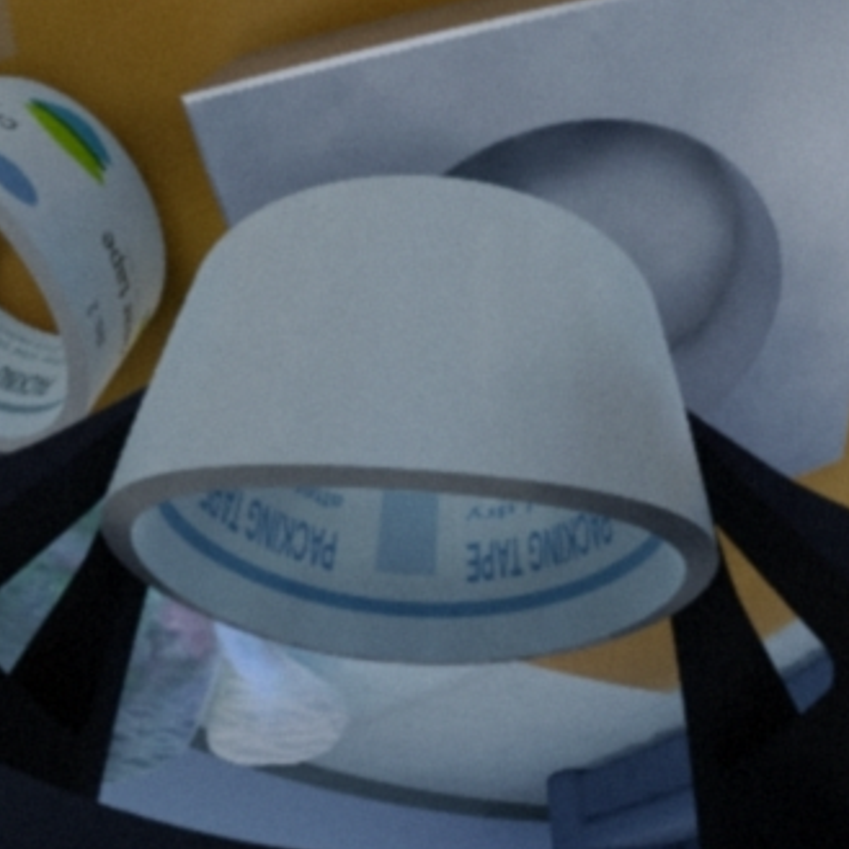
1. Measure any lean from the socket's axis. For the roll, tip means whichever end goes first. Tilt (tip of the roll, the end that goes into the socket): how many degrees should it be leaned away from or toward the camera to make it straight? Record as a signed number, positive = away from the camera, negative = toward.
13°

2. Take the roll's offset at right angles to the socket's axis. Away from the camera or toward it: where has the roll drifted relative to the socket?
Toward it

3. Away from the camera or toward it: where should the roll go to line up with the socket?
Away from it

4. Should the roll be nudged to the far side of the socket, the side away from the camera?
Yes

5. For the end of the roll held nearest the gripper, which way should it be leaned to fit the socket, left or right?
right

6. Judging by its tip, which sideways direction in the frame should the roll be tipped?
Left

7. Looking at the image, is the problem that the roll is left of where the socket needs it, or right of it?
It's left of it.

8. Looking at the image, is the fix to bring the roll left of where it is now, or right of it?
The fix is to bring it right.

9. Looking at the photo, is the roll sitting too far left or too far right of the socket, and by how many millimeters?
Too far left, 31.4 mm
